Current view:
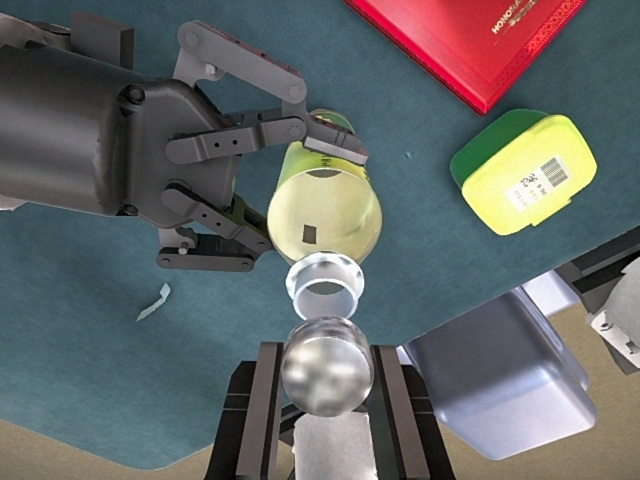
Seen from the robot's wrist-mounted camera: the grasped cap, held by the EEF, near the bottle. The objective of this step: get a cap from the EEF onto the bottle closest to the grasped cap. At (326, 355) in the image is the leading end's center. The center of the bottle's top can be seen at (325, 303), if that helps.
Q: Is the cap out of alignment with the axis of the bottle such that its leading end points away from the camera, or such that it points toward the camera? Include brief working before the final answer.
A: If it were straight, the cap would be seen about 52° from end-on
It's seen about 28° from end-on
Its rear end leans 52 - 28 = 24° toward the camera, so its leading end points away from the camera
Answer: Away
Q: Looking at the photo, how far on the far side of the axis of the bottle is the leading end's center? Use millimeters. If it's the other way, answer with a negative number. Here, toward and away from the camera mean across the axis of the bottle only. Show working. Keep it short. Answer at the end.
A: Leading end at (326, 355), bottle at (325, 303)
Gap along the axis ≈ 24.0 mm
Pushed straight on, it lands at (324, 303)
Its miss has a component of 0.6 px toward the camera
Scale that way ≈ 1.91 px/mm
Offset = 0.6 / 1.91 = 0.3 mm
Answer: -0.3
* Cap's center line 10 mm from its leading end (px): (327, 372)
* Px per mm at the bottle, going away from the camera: 1.9
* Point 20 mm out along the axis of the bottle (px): (326, 346)
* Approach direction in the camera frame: [0.00, -0.55, 0.84]
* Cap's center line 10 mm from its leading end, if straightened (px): (326, 383)
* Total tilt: 24°
